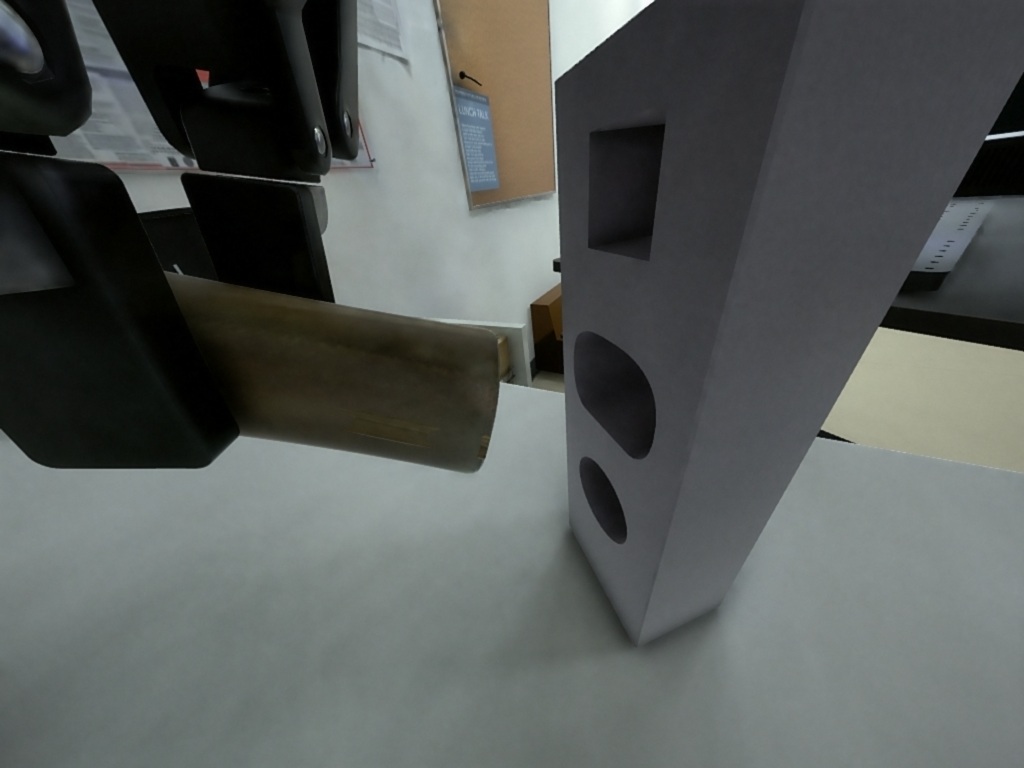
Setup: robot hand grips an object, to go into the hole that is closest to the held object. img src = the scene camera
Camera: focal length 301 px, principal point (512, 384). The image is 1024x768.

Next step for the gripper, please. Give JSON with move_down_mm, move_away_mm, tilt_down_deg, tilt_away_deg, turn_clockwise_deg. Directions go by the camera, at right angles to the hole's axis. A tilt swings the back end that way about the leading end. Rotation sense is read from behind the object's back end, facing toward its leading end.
{"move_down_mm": 6.6, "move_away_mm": 4.6, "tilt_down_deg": 25, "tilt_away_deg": 2, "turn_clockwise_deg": 0}
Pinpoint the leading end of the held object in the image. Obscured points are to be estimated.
(489, 397)
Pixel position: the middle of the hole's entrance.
(606, 391)
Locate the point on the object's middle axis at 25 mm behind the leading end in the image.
(371, 379)
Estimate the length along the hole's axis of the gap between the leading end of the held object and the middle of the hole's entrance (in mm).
29.9
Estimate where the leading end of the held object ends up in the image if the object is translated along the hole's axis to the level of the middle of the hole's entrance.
(607, 364)
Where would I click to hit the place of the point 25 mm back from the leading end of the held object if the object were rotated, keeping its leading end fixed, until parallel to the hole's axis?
(374, 430)
